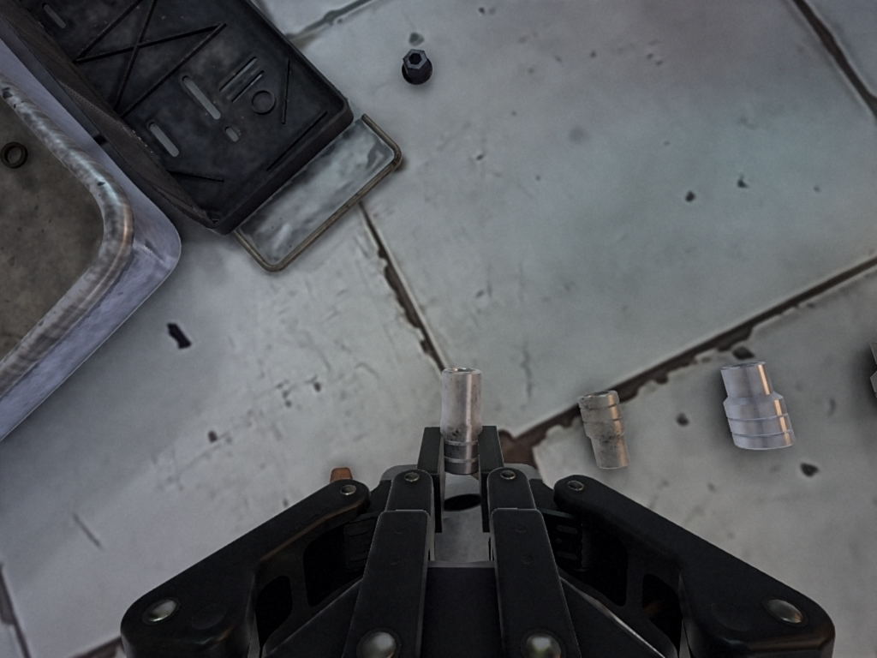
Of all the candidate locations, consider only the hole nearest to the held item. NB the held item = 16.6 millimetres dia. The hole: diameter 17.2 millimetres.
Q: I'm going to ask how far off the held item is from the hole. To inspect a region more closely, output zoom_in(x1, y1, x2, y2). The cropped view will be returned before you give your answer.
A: zoom_in(320, 370, 520, 570)
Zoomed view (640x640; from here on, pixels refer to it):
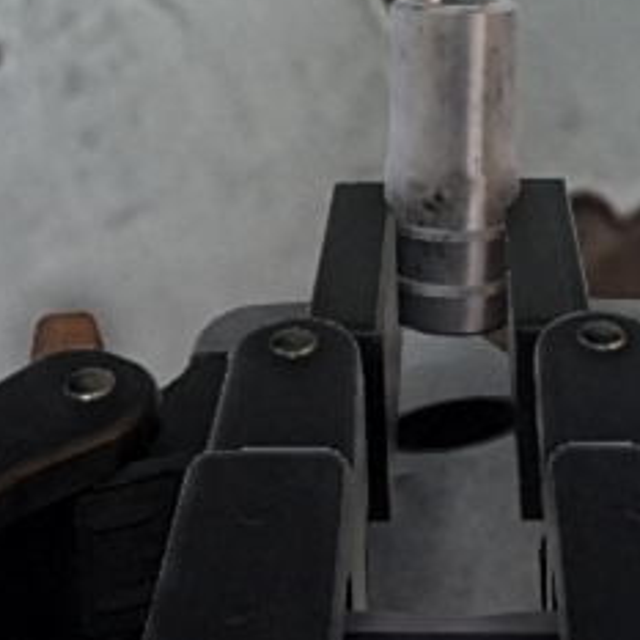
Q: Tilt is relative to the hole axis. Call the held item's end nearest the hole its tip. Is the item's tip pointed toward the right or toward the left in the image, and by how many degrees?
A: Toward the left, 10°
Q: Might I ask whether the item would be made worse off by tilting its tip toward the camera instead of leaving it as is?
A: No
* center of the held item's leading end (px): (450, 313)
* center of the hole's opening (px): (453, 423)
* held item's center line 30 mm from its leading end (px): (453, 72)
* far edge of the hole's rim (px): (450, 402)
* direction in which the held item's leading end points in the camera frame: [-0.01, 1.00, 0.02]
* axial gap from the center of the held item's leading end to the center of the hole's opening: 13.4 mm
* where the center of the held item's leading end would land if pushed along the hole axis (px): (469, 424)
